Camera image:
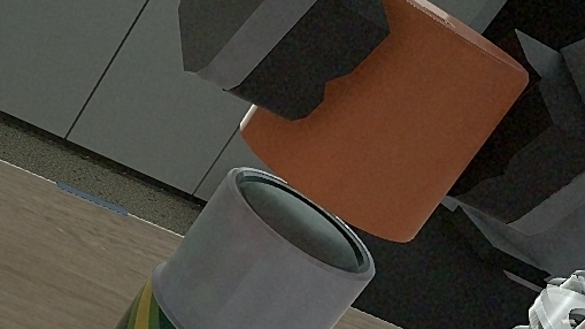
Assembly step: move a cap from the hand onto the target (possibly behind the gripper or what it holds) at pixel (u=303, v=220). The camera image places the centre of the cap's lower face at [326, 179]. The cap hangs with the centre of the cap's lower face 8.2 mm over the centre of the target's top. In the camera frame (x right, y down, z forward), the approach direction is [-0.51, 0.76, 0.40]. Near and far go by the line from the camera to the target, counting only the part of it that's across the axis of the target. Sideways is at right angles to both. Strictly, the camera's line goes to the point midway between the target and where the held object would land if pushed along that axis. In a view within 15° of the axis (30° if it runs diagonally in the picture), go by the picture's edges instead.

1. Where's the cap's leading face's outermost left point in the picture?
[241, 121]
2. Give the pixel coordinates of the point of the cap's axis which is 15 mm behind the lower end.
[394, 80]
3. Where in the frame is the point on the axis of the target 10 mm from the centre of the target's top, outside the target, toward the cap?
[346, 162]
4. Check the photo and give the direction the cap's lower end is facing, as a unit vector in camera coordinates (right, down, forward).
[-0.50, 0.78, 0.38]
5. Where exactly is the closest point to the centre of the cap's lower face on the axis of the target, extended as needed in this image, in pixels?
[338, 173]
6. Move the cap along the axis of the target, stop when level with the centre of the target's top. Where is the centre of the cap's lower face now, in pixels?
[290, 227]
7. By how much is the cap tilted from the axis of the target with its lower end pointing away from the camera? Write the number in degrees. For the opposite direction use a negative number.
-1.2
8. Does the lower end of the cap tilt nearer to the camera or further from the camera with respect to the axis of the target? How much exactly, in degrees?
Nearer, 1.2°
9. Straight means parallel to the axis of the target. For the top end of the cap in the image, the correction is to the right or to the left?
right
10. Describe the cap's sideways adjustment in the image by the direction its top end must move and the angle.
Right, 1.7°
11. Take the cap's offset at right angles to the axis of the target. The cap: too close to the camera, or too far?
Too close
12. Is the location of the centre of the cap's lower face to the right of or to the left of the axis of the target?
Left
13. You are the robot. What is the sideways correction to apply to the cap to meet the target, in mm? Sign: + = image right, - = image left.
+1 mm
